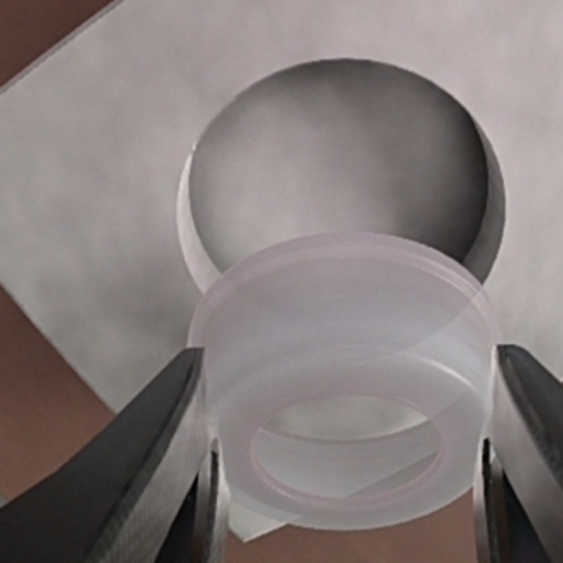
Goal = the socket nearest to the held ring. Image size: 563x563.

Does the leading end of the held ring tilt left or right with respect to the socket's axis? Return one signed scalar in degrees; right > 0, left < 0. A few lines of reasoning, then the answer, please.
Leading end at (344, 353)
10 mm back along its center line: (346, 406)
If it were straight, that would be at (348, 394)
The difference has a component of 3.3 px left
At about 7.61 px/mm, that's 3.3 / 7.61 = 0.4 mm
Its tail end leans asin(0.4 / 10) = 2° that way, so its leading end points right
So: 2
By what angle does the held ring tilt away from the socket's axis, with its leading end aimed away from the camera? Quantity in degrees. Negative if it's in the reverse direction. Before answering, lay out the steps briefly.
If it were straight, the held ring would be seen about 33° from end-on
It's seen about 46° from end-on
Its tail end leans 46 - 33 = 13° away from the camera, so its leading end points toward the camera
So: -13
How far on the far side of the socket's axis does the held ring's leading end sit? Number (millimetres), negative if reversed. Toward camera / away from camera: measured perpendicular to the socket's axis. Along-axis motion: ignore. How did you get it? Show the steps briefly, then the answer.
Leading end at (344, 353), socket at (342, 222)
Gap along the axis ≈ 5.8 mm
Pushed straight in, it lands at (343, 332)
Its miss has a component of 109.5 px away from the camera
Scale that way ≈ 6.12 px/mm
Offset = 109.5 / 6.12 = 17.9 mm
So: 17.9
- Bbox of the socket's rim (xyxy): [177, 58, 505, 362]
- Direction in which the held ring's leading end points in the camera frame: [0.01, -0.48, 0.88]
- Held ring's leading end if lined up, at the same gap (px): (344, 240)
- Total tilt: 13°
